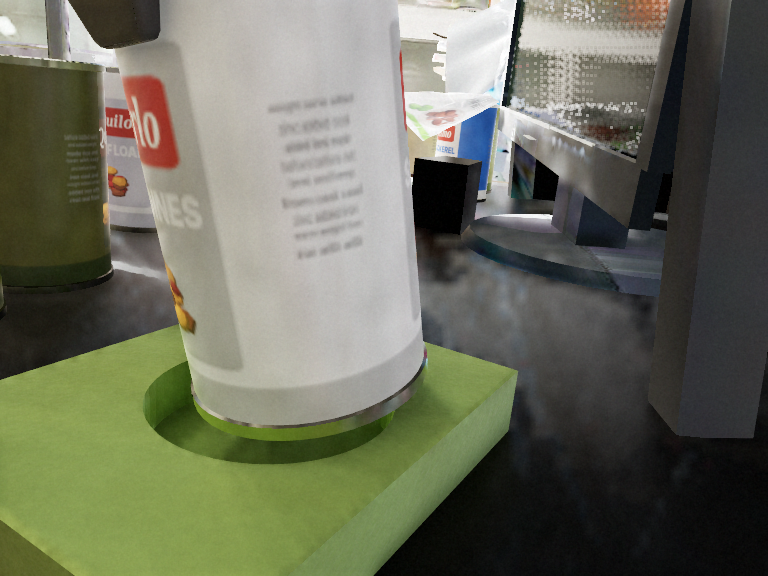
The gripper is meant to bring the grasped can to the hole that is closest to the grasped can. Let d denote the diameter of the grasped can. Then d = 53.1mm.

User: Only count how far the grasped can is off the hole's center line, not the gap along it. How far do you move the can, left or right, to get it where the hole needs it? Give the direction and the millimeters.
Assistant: 8 mm left
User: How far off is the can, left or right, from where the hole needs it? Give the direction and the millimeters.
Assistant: 8 mm right
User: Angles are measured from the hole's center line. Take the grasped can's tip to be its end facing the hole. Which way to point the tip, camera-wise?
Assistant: Toward the camera.
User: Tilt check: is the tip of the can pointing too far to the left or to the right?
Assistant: right
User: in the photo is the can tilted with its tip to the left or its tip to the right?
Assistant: right
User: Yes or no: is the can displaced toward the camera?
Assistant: No
